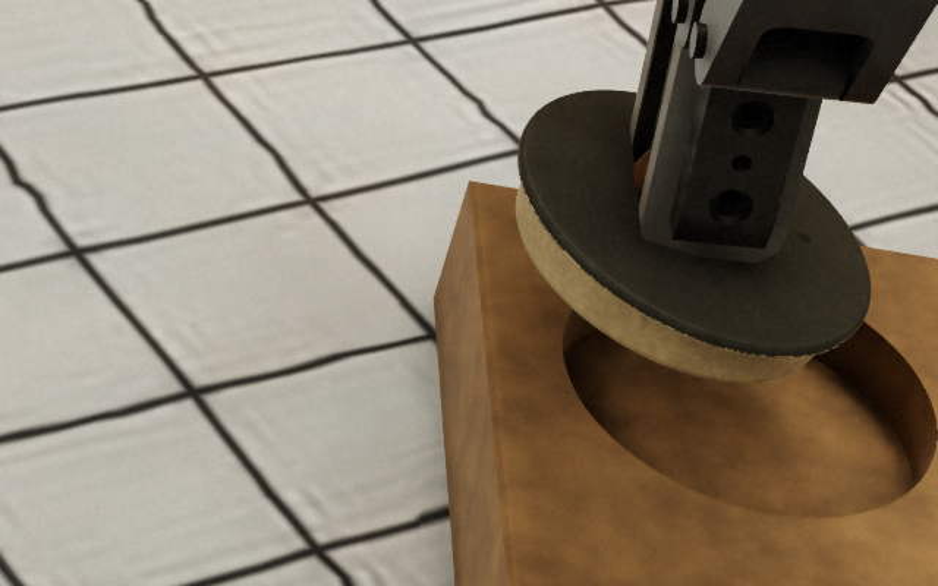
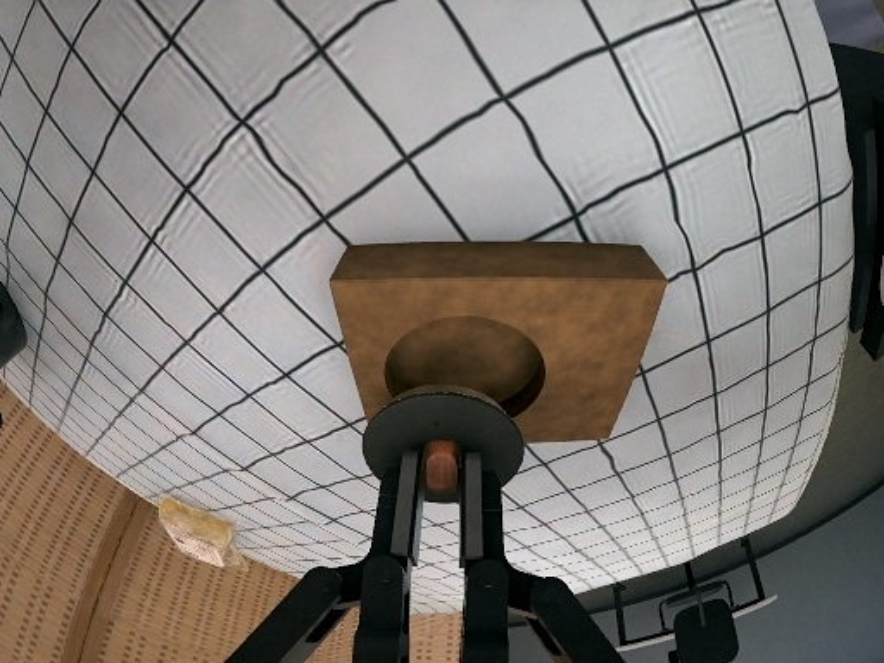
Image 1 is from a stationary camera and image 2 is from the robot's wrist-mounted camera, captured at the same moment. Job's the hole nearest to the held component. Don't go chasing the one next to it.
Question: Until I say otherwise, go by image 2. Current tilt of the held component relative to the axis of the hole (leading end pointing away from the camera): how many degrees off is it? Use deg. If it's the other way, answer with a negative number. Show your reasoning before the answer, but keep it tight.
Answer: If it were straight, the held component would be seen about 55° from end-on
It's seen about 45° from end-on
Its rear end leans 55 - 45 = 10° towards the camera, so its leading end points away from the camera
Answer: 10

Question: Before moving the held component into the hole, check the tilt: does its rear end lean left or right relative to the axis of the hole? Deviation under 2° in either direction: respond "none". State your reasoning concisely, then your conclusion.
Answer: Leading end at (443, 436)
20 mm back along its center line: (441, 476)
If it were straight, that would be at (441, 481)
The difference has a component of 0.3 px right
At about 2.84 px/mm, that's 0.3 / 2.84 = 0.1 mm
Its rear end leans asin(0.1 / 20) = 0° that way
Answer: none

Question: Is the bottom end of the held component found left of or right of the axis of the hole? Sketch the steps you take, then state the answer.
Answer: Leading end at (443, 436), hole at (464, 381)
Gap along the axis ≈ 13.8 mm
Pushed straight in, it lands at (445, 409)
Its miss has a component of 18.6 px left
Scale that way ≈ 2.53 px/mm
Offset = 18.6 / 2.53 = 7.4 mm
Answer: Left

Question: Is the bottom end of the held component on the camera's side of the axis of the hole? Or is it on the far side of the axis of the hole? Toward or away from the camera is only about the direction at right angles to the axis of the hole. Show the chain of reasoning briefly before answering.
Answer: Image 2: leading end at (443, 436), hole at (464, 381)
Image 1: leading end at (667, 267), hole at (750, 383)
Let g be the gap along the axis, d the offset away from image 2's camera, and s the offset to the right in image 2
s ≈ -7.3 mm
In image 2 it looks 21.7 mm out along the axis: 0.72 g + 0.69 d + 0.02 s = 21.7
In image 1 it looks -18.6 mm across the axis (right is positive): -0.95 d + 0.31 s = -18.6
Solving: g = 13.9 mm, d = 17.2 mm
Answer: Far side
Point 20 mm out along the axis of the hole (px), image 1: (789, 285)
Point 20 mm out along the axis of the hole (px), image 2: (464, 422)
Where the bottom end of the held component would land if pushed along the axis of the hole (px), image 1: (643, 335)

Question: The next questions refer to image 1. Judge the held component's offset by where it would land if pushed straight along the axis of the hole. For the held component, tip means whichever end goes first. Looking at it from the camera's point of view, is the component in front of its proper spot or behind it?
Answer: behind

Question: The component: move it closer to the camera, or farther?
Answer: Closer
